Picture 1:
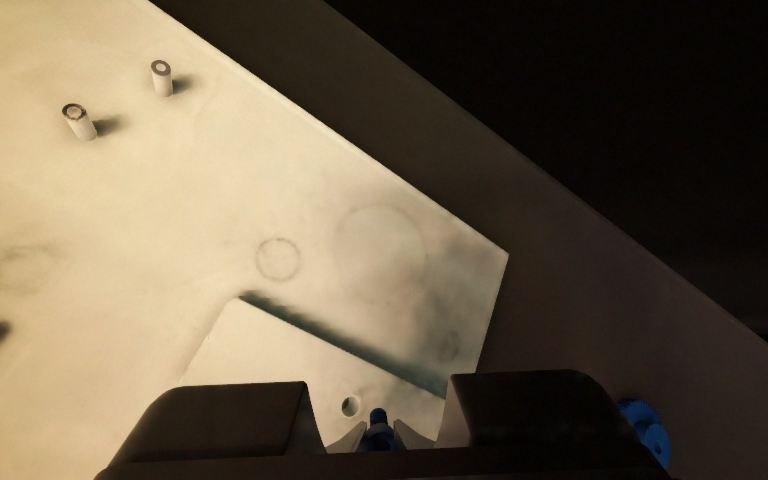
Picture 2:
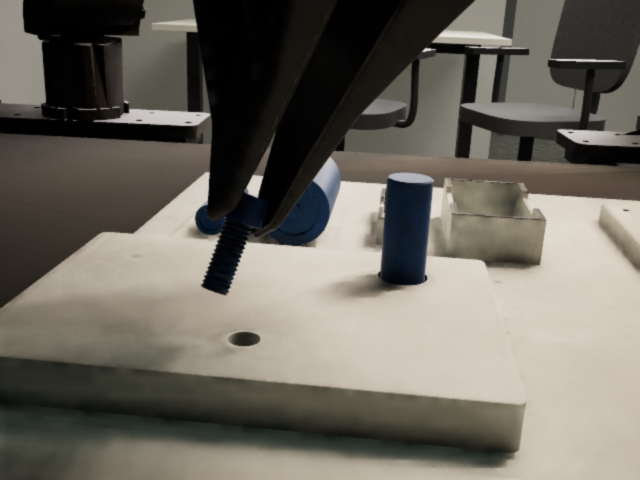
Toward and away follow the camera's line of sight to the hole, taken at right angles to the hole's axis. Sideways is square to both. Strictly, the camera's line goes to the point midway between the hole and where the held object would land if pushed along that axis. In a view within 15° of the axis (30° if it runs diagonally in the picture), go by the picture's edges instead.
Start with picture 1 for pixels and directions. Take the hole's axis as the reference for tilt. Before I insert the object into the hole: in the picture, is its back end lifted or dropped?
Dropped

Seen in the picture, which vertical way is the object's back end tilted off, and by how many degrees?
Down, 20°

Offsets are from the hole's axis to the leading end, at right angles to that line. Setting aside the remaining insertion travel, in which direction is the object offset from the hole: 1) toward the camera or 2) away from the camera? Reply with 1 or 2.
2

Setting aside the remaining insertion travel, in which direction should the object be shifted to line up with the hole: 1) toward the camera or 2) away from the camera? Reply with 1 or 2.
1

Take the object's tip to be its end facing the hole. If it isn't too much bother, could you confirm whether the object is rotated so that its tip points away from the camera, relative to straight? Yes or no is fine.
Yes

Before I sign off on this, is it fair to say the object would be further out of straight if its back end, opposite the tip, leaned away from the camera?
No
